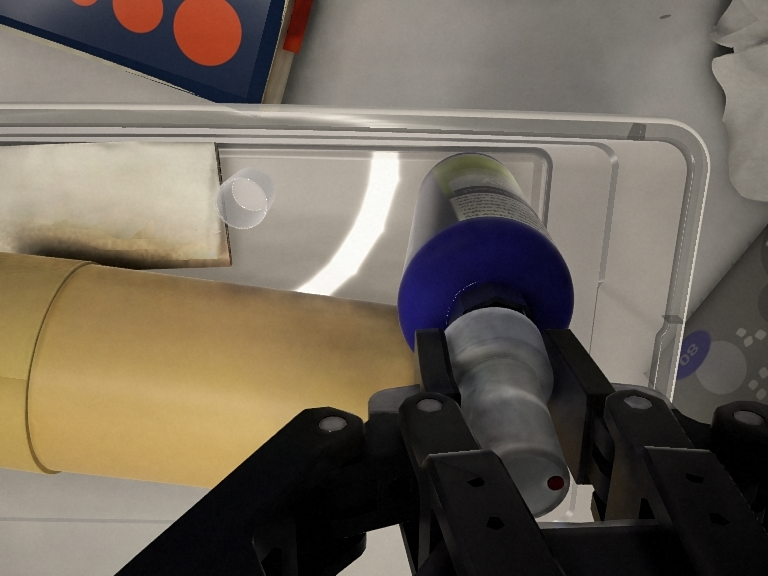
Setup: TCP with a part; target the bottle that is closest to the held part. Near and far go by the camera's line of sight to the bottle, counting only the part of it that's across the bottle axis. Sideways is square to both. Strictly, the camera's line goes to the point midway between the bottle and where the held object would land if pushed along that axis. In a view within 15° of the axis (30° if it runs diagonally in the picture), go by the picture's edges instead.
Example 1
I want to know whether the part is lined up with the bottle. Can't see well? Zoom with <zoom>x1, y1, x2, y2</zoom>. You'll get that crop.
<zoom>330, 230, 600, 500</zoom>
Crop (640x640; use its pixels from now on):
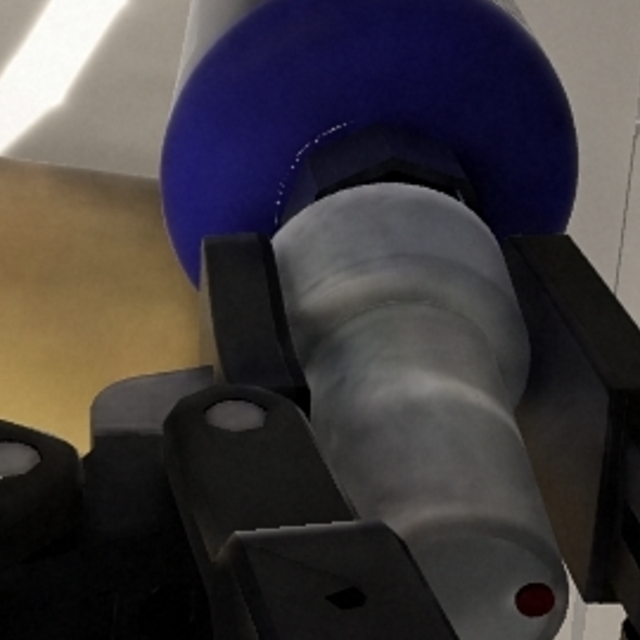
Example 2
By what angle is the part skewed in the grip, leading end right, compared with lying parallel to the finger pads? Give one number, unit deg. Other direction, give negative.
0
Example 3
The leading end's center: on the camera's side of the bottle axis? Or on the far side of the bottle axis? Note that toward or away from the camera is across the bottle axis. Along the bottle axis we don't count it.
Far side
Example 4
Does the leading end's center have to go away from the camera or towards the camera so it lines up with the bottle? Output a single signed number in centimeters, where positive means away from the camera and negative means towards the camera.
-0.3
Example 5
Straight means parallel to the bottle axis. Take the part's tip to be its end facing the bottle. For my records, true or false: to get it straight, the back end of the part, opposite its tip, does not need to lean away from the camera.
True
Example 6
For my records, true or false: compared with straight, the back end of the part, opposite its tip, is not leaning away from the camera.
False
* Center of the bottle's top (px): (395, 254)
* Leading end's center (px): (377, 293)
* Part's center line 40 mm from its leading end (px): (457, 545)
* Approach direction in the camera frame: [0.00, -0.33, 0.95]
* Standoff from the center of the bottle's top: 0.2 cm
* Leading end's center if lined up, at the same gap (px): (398, 262)
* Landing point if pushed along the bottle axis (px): (374, 285)
